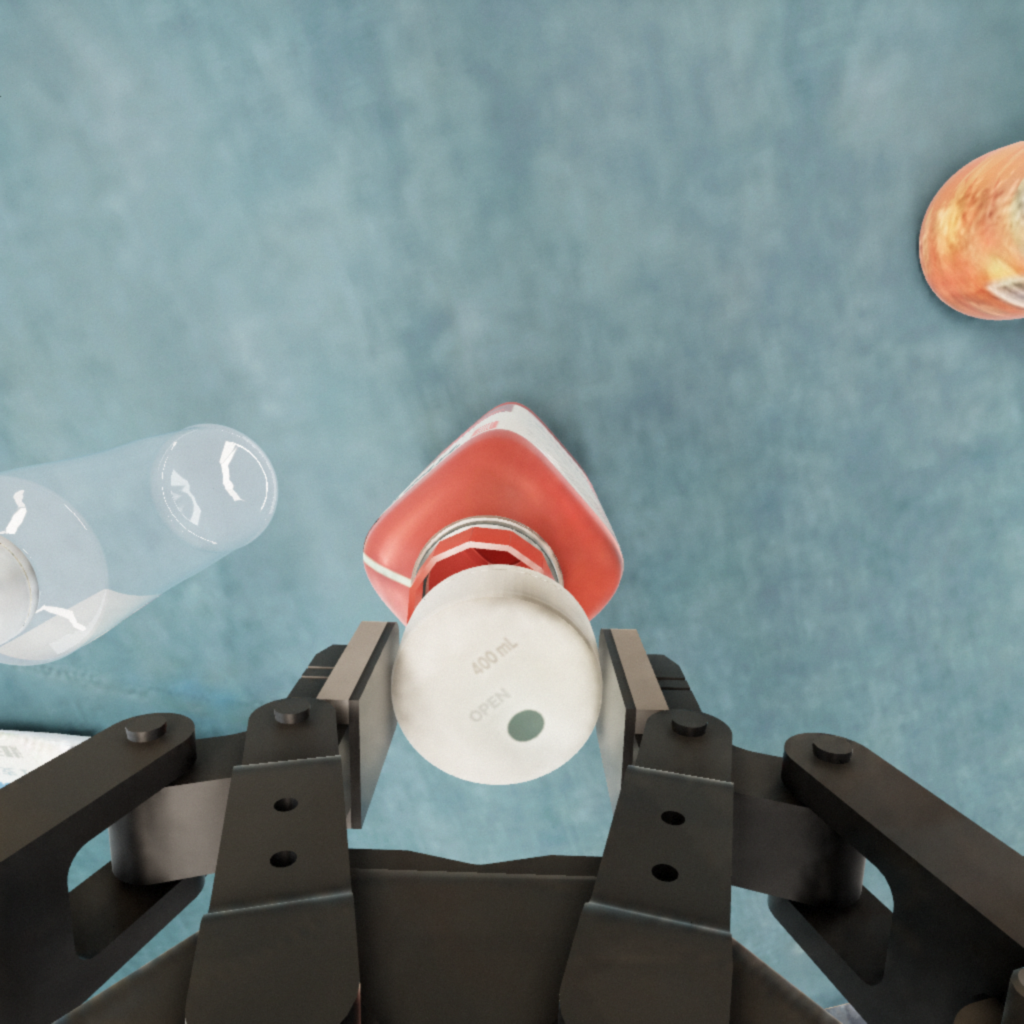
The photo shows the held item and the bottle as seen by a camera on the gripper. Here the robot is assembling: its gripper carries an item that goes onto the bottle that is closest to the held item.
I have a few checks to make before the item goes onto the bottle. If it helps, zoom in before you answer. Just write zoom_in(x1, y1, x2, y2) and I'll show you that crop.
zoom_in(400, 490, 690, 780)
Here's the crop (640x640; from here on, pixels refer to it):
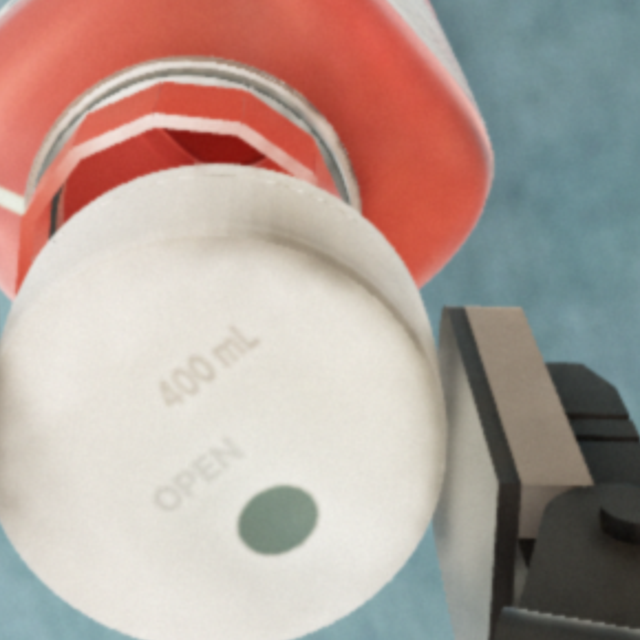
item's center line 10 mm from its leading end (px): [216, 412]

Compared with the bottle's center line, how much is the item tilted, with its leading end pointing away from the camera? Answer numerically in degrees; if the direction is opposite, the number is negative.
-3

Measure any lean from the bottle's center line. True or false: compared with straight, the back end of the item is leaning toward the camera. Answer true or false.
false
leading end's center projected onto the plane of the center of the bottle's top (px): [225, 308]
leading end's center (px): [219, 363]
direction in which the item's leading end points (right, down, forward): [0.02, -0.27, 0.96]
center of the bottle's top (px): [181, 276]

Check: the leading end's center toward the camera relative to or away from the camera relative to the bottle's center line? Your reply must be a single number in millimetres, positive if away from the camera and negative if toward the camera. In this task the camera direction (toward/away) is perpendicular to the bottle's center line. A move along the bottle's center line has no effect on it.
2.8

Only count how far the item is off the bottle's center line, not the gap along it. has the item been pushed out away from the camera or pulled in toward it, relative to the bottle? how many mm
pushed out away from the camera, 2.8 mm
